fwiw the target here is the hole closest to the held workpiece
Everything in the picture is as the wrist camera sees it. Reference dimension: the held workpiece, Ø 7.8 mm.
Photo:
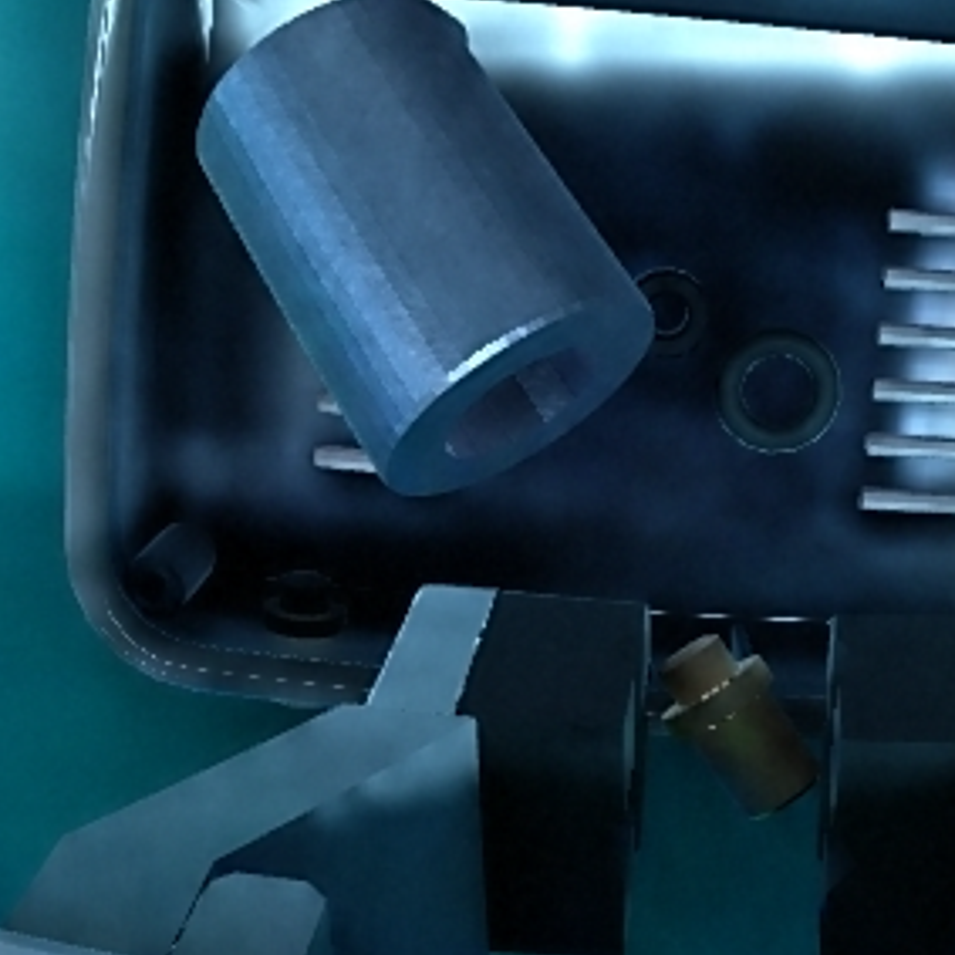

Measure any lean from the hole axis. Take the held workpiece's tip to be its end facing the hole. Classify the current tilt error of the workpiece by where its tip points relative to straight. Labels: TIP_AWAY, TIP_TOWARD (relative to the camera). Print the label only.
TIP_TOWARD
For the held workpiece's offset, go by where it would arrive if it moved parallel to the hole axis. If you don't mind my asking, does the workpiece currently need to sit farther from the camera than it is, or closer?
closer
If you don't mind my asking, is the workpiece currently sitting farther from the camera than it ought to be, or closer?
farther
